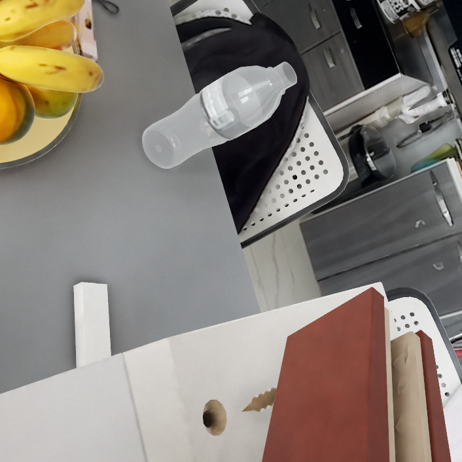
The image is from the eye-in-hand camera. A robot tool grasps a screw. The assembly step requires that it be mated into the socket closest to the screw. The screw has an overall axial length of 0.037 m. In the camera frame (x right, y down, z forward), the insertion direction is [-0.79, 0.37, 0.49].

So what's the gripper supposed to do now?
Tilt the screw's back end 10 deg toward the bottom of the picture, pivoting on its leading end. Move the screw 2.6 mm nearer to the camera. Then push it straight in.
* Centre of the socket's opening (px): (214, 417)
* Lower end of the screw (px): (241, 411)
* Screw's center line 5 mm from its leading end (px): (258, 403)
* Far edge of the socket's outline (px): (224, 415)
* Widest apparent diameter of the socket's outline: 31 px
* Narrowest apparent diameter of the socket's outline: 20 px
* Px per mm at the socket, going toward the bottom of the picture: 4.8
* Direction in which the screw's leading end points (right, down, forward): [-0.76, 0.51, 0.40]
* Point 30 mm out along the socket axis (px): (324, 392)
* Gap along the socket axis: 5.8 mm
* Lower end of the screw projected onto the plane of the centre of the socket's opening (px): (222, 415)
